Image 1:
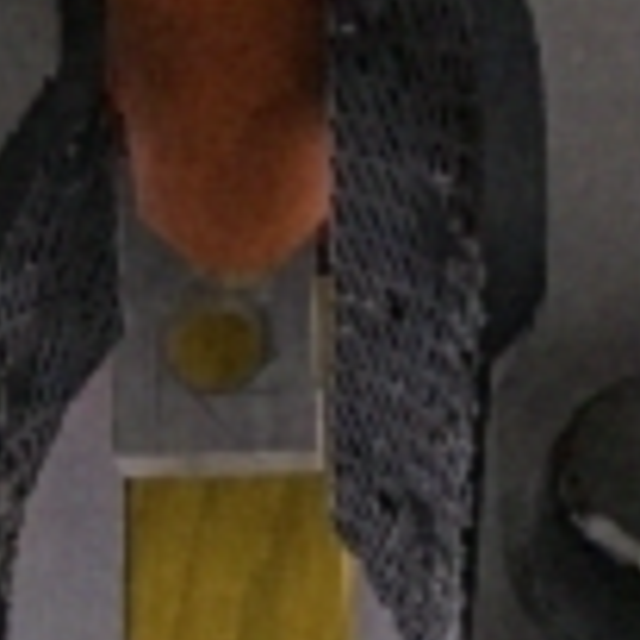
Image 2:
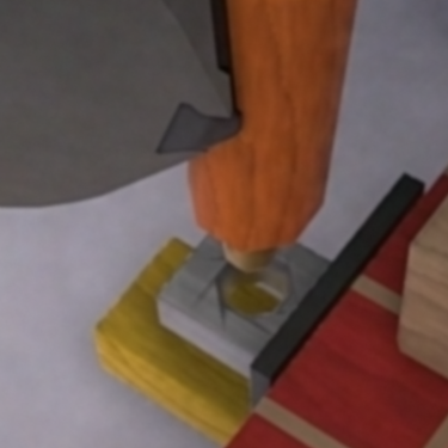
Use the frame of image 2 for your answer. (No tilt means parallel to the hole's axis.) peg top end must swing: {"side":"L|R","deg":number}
{"side":"L","deg":3}
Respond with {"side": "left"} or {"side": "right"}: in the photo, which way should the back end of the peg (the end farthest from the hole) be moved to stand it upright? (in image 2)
{"side": "left"}
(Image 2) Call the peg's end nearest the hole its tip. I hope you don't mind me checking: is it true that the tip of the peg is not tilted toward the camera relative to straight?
Yes
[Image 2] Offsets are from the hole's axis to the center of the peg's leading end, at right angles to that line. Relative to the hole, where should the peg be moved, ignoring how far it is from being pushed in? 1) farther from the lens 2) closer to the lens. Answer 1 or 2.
1
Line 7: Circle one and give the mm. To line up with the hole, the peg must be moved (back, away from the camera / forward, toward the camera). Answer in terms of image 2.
Back, away from the camera, 4 mm
